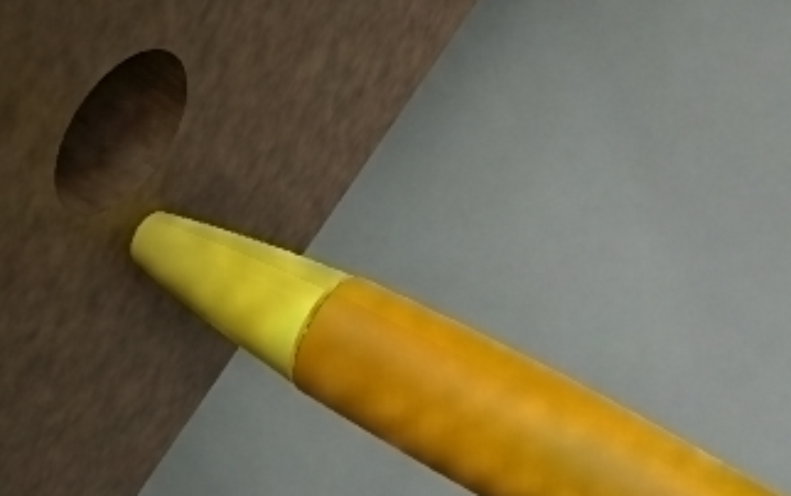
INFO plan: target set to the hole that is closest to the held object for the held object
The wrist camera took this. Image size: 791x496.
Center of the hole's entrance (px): [123, 133]
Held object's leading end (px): [146, 235]
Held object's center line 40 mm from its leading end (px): [621, 488]
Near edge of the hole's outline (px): [80, 104]
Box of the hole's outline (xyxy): [54, 49, 187, 215]
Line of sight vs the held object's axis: 65 deg
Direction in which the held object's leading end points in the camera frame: [-0.88, -0.47, 0.09]
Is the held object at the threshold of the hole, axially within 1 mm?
Yes
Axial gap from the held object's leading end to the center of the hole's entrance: 0.4 mm
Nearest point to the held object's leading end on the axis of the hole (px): [128, 136]
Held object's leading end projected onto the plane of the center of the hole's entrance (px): [141, 232]
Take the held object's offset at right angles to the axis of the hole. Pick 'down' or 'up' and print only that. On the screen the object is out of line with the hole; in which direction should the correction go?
up
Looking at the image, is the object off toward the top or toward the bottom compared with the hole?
It's off toward the bottom of the image.
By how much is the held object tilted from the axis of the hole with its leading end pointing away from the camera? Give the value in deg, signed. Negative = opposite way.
-2
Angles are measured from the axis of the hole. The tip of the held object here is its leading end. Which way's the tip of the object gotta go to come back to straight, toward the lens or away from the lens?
Away
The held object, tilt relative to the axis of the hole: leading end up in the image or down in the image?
Down
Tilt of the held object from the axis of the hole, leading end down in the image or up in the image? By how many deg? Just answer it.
Down, 4 deg
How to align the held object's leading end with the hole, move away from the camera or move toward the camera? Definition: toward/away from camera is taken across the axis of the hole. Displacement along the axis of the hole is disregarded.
Toward
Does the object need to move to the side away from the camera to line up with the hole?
No
